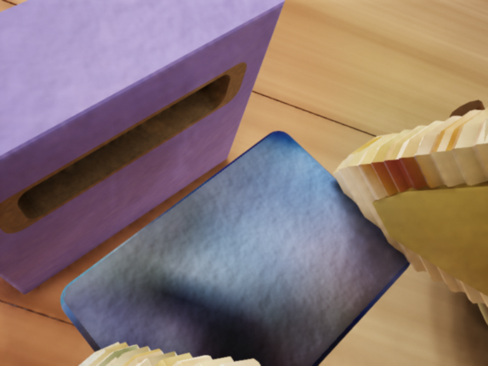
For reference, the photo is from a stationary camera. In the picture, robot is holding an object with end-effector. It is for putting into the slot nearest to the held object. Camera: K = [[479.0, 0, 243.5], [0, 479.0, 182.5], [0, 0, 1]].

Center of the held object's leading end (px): (178, 208)
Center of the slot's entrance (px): (134, 143)
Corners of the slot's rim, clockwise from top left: (12, 199), (232, 69), (223, 103), (29, 223)
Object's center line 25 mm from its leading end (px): (237, 272)
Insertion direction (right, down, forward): [-0.63, -0.75, 0.19]
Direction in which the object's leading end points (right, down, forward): [-0.68, -0.69, 0.25]
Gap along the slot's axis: 34.1 mm
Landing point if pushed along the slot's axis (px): (109, 121)
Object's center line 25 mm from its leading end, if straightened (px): (233, 277)
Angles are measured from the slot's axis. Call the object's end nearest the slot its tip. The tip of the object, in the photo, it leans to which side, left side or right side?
left
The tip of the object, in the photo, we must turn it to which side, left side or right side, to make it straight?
right
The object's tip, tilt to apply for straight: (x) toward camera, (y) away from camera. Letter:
x
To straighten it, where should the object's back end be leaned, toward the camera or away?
It should be leaned away from the camera.
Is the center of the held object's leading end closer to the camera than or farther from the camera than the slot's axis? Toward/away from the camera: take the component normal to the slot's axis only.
Closer
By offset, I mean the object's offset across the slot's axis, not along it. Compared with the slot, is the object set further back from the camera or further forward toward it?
Further forward
